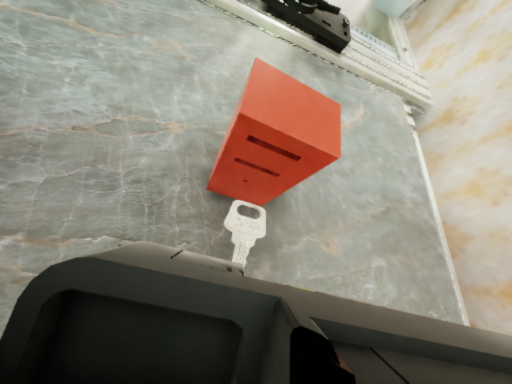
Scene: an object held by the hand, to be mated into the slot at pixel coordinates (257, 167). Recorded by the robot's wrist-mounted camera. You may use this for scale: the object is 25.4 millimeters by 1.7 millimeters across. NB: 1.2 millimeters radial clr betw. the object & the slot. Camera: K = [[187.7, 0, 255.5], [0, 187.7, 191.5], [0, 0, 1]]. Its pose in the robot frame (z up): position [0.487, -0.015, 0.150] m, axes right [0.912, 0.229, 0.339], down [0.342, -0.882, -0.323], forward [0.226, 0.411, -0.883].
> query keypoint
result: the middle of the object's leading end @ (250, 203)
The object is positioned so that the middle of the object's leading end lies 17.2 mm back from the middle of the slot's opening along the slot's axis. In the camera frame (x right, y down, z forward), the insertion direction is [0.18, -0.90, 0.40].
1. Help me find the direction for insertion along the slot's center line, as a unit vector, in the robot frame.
[-0.05, 1.00, 0.00]
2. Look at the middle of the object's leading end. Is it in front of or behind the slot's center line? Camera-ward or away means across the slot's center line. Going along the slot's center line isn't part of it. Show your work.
Leading end at (250, 203), slot at (257, 167)
Gap along the axis ≈ 17.2 mm
Pushed straight in, it lands at (255, 178)
Its miss has a component of 10.9 px away from the viewer
Scale that way ≈ 0.81 px/mm
Offset = 10.9 / 0.81 = 13.5 mm
Final answer: behind
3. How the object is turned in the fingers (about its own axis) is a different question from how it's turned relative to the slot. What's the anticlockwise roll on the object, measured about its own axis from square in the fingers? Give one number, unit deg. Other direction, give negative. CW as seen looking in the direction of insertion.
-12
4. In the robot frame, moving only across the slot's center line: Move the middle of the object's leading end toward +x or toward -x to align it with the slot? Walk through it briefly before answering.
Move to the right ≈ -0.2 mm, along [0.97, 0.05, 0.25]
Move away from the viewer ≈ -13.4 mm, along [0.25, 0.01, -0.97]
x: -0.2 × 0.97 + -13.4 × 0.25 = -3.5 mm
Final answer: -x
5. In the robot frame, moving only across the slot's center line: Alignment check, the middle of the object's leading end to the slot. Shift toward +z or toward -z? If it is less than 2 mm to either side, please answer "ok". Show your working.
Move to the right ≈ -0.2 mm, along [0.97, 0.05, 0.25]
Move away from the viewer ≈ -13.4 mm, along [0.25, 0.01, -0.97]
z: -0.2 × 0.25 + -13.4 × -0.97 = 12.9 mm
Final answer: +z
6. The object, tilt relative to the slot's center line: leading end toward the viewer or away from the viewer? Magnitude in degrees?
0°
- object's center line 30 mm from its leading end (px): (239, 255)
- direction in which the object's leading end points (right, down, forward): [0.18, -0.90, 0.40]
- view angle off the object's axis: 70°
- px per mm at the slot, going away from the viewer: 0.9
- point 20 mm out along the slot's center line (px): (250, 199)
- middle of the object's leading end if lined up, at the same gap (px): (251, 195)
